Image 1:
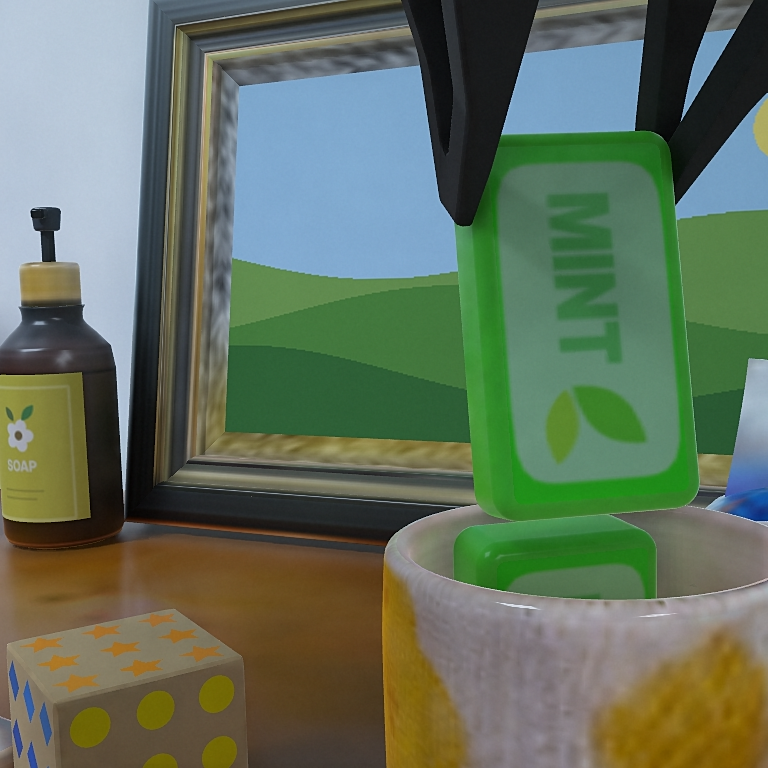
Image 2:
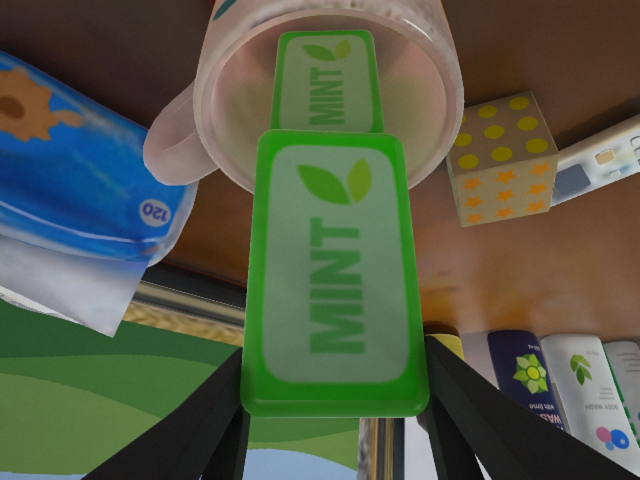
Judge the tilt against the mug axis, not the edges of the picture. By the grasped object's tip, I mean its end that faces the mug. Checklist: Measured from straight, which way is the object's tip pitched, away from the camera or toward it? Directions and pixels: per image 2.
The tip is pitched 9.7° toward the camera.
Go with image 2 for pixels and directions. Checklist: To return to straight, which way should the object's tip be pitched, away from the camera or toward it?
The tip should be pitched 9.7° away from the camera.
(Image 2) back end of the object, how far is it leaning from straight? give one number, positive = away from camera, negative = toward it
+9.7°
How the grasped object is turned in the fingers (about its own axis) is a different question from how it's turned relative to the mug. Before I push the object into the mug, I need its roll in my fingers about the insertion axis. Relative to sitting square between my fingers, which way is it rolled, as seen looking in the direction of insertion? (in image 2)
Clockwise
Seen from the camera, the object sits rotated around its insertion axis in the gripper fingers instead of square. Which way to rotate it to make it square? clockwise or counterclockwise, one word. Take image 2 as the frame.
counterclockwise
